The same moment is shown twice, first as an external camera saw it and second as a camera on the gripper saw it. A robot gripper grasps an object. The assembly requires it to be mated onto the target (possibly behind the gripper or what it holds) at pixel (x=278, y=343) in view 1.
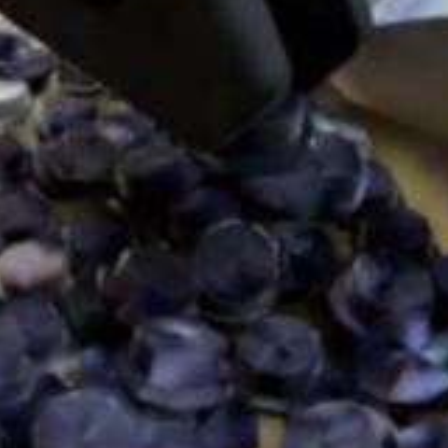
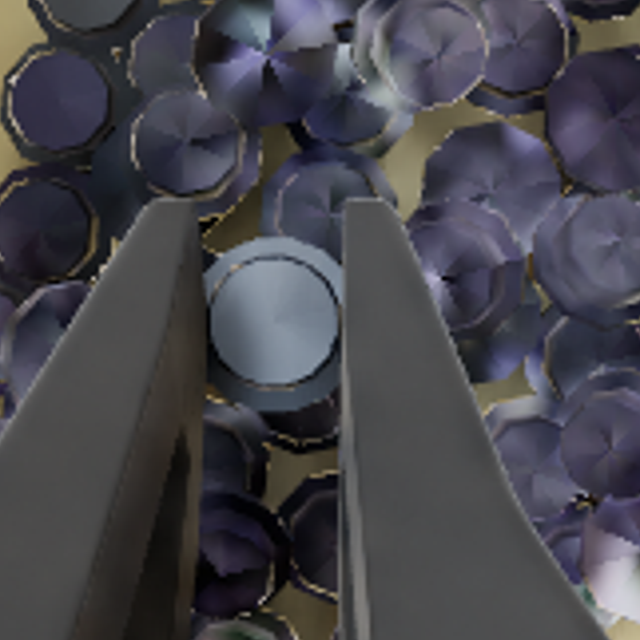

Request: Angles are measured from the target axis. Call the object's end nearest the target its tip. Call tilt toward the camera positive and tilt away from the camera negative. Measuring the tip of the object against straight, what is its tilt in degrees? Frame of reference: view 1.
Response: -5°
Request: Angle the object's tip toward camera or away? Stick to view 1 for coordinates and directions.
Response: toward
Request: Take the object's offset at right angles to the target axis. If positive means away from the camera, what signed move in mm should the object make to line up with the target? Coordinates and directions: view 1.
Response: -8.5 mm
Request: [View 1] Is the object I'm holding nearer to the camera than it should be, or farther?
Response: It's farther than it should be.
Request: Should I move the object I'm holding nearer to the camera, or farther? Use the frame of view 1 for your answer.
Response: I should move it nearer.
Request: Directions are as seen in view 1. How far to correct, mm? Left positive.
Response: -3.9 mm
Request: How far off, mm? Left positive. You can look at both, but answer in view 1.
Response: 3.9 mm
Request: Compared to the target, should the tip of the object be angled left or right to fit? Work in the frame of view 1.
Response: Right.
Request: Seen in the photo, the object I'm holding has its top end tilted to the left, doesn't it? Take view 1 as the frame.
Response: No
